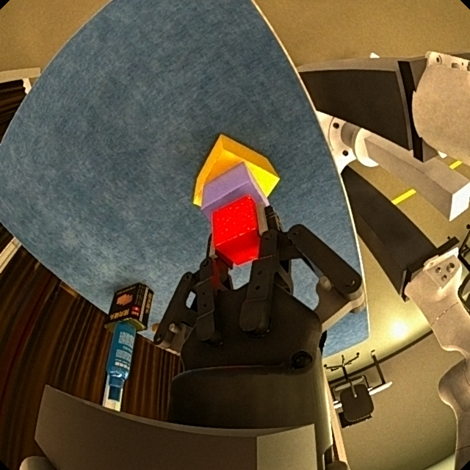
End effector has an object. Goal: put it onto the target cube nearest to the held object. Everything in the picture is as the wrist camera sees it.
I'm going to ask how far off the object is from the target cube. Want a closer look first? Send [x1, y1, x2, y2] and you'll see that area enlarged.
[160, 140, 290, 270]
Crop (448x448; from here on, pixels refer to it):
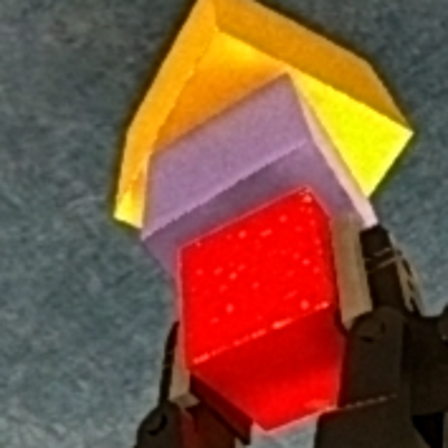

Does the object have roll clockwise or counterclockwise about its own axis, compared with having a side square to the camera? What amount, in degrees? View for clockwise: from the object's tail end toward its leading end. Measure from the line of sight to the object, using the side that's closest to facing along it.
23 deg counterclockwise

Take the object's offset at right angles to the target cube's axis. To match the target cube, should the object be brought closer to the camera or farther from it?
Farther

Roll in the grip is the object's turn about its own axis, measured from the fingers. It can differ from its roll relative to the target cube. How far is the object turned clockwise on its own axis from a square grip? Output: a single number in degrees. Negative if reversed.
2

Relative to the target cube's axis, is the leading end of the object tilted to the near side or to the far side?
Near side
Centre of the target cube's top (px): (275, 261)
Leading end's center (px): (277, 259)
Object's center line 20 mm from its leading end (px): (287, 323)
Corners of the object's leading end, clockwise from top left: (178, 248), (307, 184), (369, 270), (252, 322)
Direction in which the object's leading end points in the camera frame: [-0.09, -0.78, 0.62]
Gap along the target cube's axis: 7 mm
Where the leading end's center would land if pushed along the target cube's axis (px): (274, 243)
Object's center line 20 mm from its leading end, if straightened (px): (286, 307)
